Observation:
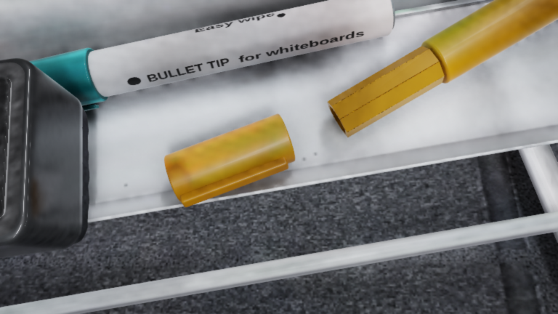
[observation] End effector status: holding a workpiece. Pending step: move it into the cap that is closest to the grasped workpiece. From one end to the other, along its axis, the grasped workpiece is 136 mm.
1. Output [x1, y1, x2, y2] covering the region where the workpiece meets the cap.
[250, 0, 480, 230]
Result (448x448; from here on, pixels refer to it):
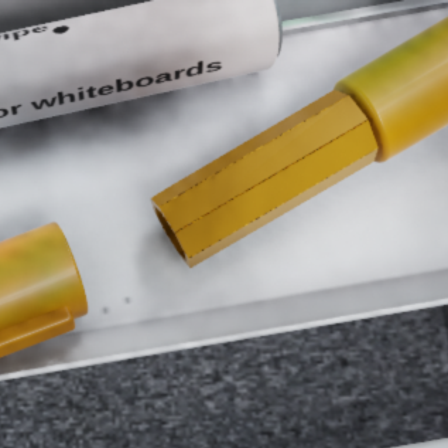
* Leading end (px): [170, 233]
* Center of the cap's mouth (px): [71, 267]
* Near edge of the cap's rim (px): [76, 265]
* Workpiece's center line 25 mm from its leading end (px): [299, 158]
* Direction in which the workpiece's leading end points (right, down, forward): [-0.86, 0.50, 0.06]
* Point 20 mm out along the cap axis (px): [183, 227]
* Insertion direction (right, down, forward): [-0.94, 0.34, -0.08]
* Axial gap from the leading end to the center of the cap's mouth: 18.3 mm
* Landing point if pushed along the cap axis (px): [69, 269]
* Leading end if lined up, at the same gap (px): [174, 231]
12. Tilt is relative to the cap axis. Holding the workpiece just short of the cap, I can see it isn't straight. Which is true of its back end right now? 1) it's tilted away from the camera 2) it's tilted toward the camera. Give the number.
2
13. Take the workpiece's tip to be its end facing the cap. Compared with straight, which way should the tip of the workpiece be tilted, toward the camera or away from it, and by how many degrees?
Toward the camera, 8°
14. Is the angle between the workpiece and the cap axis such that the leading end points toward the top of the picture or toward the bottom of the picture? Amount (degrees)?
11° down
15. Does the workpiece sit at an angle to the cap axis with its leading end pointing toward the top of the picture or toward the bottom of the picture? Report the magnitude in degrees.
11° down
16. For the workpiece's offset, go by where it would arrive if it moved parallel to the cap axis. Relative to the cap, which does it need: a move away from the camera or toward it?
toward
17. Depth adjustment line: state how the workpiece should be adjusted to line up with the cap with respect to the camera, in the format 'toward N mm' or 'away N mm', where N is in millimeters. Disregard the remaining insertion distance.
toward 3.4 mm
